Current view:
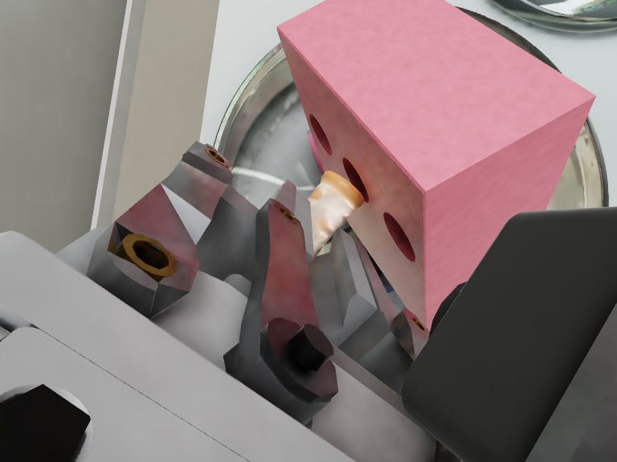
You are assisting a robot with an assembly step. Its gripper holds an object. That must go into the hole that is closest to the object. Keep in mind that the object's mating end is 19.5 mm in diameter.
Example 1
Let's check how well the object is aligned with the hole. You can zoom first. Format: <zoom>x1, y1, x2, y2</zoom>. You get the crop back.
<zoom>260, 120, 390, 250</zoom>
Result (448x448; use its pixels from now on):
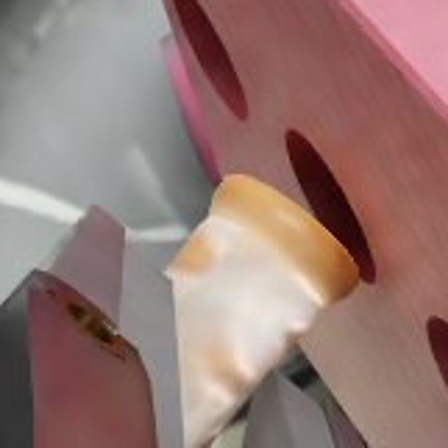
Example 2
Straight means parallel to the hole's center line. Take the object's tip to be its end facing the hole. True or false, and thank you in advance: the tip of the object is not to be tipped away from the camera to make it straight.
True
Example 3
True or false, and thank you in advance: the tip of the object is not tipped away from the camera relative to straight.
False
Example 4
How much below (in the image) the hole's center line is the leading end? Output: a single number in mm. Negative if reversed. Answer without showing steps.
0.1
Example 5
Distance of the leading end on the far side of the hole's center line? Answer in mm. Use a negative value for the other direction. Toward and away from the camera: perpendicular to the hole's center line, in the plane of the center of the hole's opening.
0.2
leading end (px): [295, 227]
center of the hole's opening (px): [329, 207]
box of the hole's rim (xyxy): [285, 129, 375, 284]
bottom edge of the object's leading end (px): [359, 281]
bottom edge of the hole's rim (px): [372, 284]
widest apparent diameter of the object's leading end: 170 px
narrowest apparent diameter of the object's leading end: 38 px
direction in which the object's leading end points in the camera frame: [0.63, -0.77, 0.08]
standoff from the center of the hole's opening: 4.6 mm
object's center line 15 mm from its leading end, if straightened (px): [180, 290]
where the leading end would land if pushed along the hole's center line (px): [329, 208]
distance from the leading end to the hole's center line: 0.2 mm
